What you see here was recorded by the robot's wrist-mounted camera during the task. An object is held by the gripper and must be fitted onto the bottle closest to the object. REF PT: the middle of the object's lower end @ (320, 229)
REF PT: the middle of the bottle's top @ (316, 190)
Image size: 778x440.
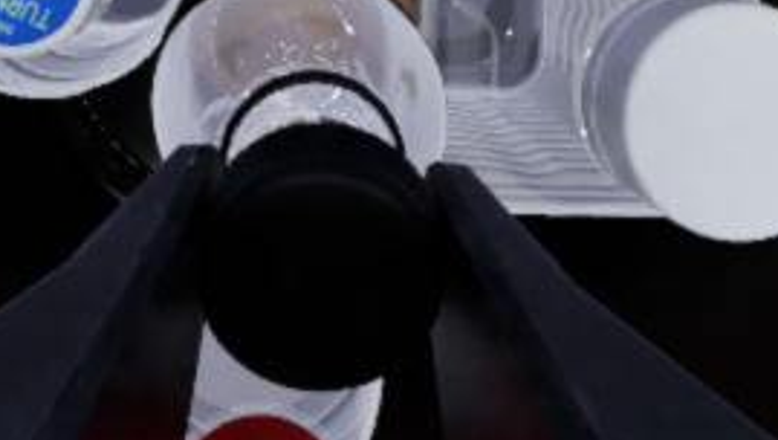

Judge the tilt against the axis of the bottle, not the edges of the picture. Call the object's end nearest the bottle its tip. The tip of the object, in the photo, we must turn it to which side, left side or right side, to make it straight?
left
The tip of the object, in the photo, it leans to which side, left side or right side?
right
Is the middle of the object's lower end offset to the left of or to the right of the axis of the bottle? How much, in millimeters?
0.5 mm left
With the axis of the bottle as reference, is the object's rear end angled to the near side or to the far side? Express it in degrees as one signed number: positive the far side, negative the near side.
11
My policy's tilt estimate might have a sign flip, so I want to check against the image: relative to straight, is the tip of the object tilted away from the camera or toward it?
The tip is tilted toward the camera.
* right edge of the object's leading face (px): (434, 211)
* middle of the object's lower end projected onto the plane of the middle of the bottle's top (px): (313, 190)
